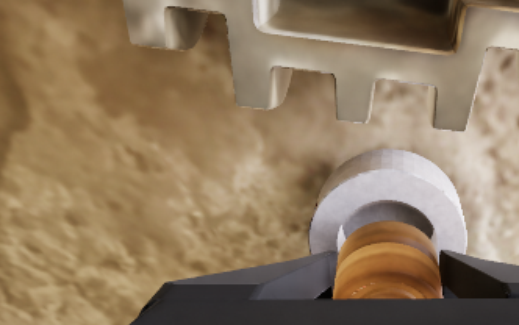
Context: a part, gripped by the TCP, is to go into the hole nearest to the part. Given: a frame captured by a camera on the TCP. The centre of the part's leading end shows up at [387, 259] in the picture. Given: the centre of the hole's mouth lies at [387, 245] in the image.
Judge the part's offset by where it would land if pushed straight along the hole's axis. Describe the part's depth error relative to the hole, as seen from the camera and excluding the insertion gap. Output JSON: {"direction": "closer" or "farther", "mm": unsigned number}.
{"direction": "farther", "mm": 2.0}

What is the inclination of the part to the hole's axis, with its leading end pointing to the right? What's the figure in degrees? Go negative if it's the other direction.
-1

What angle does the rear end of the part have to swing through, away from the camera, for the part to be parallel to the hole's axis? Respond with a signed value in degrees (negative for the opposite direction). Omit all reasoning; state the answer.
-7

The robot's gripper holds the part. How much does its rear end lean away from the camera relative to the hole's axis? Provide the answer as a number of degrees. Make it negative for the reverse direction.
7

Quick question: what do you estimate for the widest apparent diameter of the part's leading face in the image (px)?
98 px

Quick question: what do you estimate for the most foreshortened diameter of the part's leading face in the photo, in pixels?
76 px

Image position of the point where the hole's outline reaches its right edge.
[437, 247]

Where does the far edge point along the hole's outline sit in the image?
[385, 286]

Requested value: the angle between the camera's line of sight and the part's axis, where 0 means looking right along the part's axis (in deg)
38 deg

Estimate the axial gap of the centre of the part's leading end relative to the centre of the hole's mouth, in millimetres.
5.9 mm

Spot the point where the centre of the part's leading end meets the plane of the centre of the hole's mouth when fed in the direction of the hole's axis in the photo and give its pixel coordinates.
[388, 250]
